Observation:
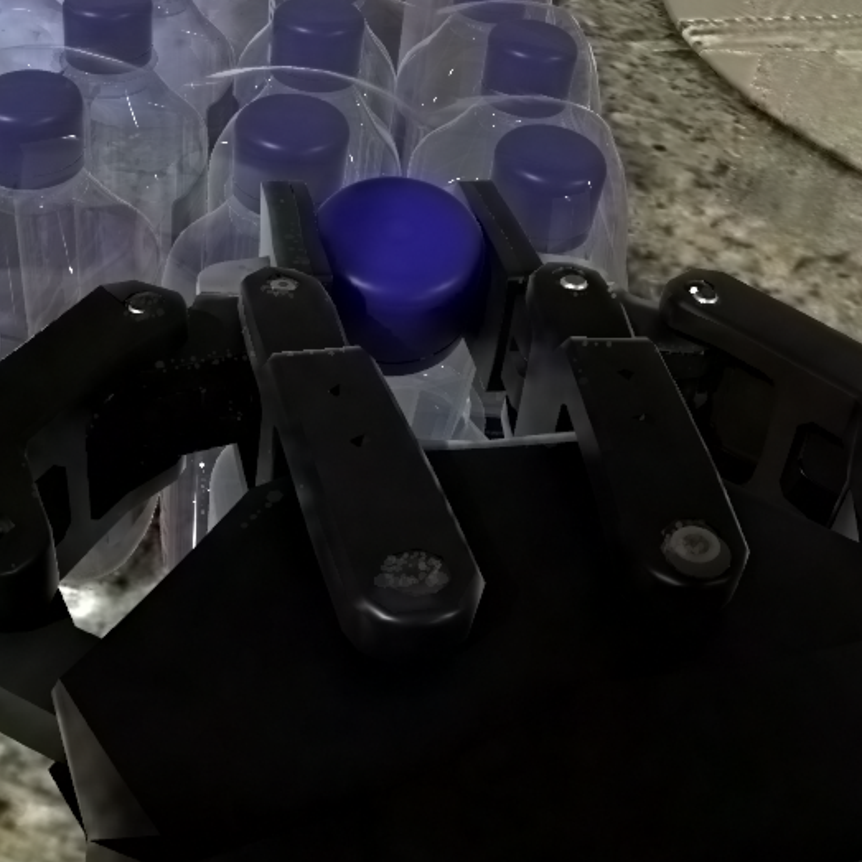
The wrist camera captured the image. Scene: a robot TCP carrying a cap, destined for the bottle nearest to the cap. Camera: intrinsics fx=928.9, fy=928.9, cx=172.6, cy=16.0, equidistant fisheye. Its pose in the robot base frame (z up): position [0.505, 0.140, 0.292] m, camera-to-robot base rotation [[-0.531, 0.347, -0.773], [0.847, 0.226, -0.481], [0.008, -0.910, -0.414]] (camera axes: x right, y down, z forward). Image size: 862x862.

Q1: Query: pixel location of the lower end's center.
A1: x=385, y=309
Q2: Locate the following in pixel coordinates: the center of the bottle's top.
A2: x=417, y=341
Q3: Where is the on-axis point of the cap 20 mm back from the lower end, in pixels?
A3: x=398, y=231
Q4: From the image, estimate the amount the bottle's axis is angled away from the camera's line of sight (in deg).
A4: 47 degrees
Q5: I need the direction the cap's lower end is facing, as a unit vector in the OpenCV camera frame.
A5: [0.05, 0.84, 0.55]
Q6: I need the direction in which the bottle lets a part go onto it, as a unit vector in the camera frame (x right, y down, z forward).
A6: [-0.01, 0.91, 0.41]
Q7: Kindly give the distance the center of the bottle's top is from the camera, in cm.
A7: 16.7 cm
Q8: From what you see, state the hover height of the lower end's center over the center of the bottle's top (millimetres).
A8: 4.6 mm
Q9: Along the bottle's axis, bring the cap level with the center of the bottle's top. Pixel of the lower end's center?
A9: x=381, y=328
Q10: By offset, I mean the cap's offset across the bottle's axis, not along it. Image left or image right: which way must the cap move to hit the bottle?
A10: Image right
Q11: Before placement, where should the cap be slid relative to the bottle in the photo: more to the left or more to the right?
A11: It should be slid more to the right.
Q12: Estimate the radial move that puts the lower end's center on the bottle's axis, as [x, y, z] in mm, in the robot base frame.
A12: [0.1, 6.9, 0.0]
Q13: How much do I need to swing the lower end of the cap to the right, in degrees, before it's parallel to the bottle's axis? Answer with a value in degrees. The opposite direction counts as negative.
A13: 0
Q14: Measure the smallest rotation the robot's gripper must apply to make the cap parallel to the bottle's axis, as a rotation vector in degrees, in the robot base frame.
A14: [2, -9, 0]
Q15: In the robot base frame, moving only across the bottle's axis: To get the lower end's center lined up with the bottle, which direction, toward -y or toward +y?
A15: +y
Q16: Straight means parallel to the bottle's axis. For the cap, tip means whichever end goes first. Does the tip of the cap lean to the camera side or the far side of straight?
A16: It leans to the far side, by 9°.
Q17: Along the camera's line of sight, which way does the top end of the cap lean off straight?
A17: Toward the camera
